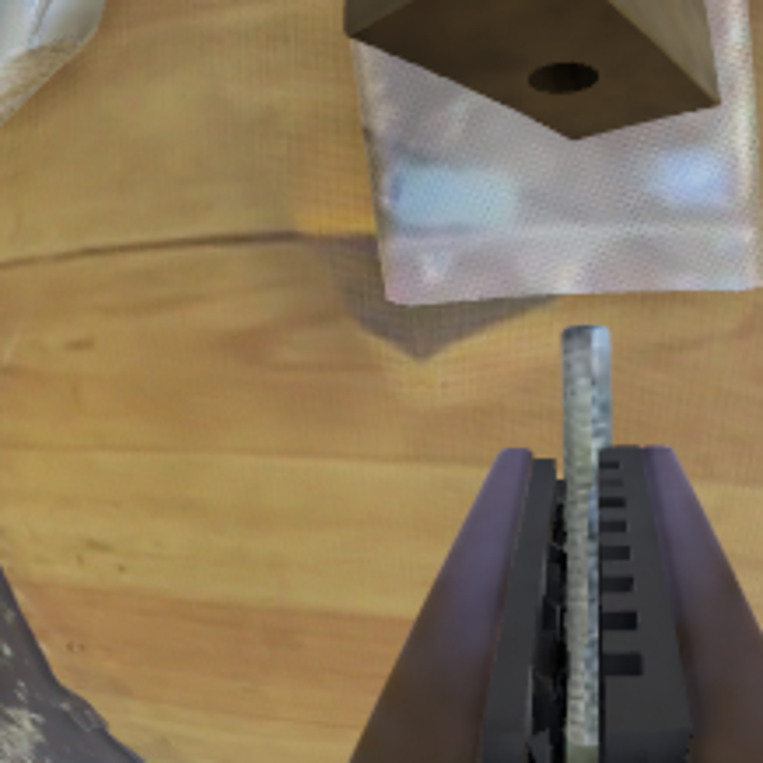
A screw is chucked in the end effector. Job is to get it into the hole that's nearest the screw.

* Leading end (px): [585, 327]
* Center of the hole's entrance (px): [563, 78]
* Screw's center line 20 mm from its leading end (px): [587, 535]
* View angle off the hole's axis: 63 degrees
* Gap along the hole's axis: 26.4 mm
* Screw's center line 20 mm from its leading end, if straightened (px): [599, 534]
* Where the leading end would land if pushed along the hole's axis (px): [564, 79]
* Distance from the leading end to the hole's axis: 0.2 mm
